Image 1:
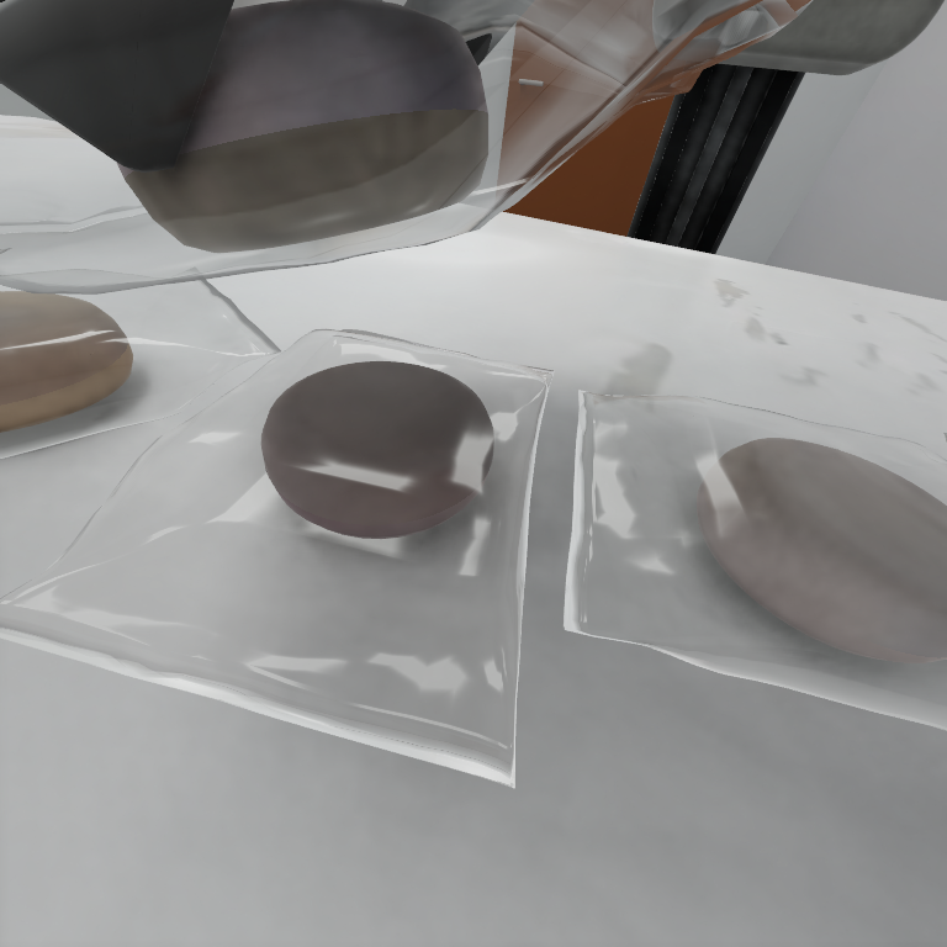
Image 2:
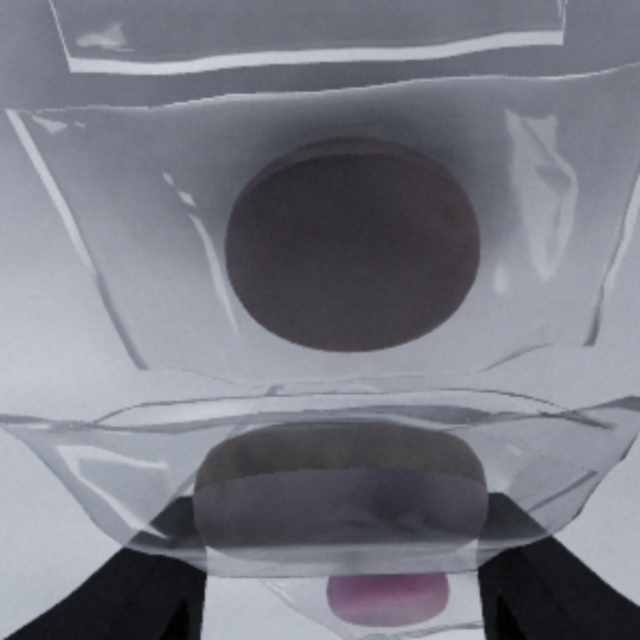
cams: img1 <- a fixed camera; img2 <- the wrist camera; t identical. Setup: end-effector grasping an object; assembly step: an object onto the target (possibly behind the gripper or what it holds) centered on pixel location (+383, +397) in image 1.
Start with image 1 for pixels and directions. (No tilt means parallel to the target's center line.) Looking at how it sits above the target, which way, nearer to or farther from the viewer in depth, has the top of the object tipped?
Away from the viewer

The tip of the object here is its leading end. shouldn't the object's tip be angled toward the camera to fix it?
no

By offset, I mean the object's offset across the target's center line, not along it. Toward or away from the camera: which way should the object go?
Toward the camera

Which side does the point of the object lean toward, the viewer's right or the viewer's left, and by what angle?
The viewer's right, 13.5°

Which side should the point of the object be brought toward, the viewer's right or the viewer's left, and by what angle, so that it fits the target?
The viewer's left, 13.5°

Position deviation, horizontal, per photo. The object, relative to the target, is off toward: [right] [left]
Left

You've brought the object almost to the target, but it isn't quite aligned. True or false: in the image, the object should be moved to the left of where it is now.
False
